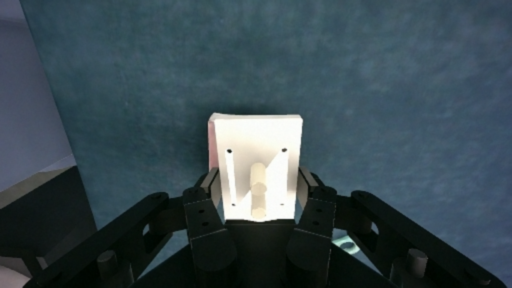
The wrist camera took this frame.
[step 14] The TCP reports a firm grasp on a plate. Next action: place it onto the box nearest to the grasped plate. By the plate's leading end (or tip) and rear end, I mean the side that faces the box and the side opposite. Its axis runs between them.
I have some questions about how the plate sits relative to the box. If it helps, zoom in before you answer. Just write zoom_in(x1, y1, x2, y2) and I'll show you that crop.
zoom_in(180, 80, 350, 250)
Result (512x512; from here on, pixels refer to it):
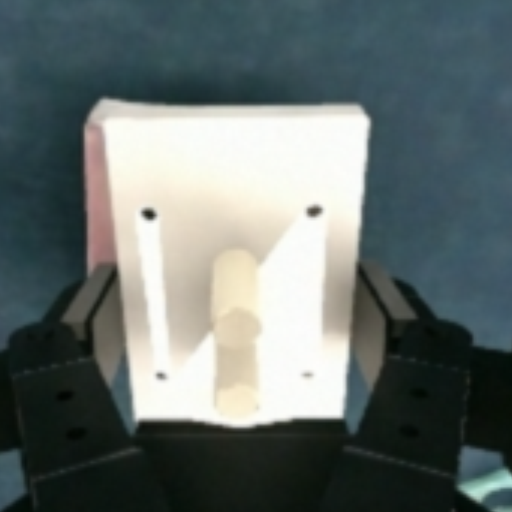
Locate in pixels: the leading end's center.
(237, 282)
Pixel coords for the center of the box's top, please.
(177, 253)
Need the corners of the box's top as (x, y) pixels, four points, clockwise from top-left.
(82, 123), (283, 140), (254, 360), (88, 347)
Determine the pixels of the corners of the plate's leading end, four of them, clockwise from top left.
(110, 107), (360, 103), (335, 418), (142, 419)
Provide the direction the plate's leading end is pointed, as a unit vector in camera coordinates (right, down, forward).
[0.00, -0.41, 0.91]
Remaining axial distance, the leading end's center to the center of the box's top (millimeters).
11 mm
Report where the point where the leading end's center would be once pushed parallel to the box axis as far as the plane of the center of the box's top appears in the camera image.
(237, 260)
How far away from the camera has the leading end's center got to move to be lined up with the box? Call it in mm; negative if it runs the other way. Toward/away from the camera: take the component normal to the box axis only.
-1
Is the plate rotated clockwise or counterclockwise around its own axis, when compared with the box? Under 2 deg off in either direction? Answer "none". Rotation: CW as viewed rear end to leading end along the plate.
counterclockwise
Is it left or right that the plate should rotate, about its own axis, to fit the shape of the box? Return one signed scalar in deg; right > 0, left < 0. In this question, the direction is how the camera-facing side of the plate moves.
+6
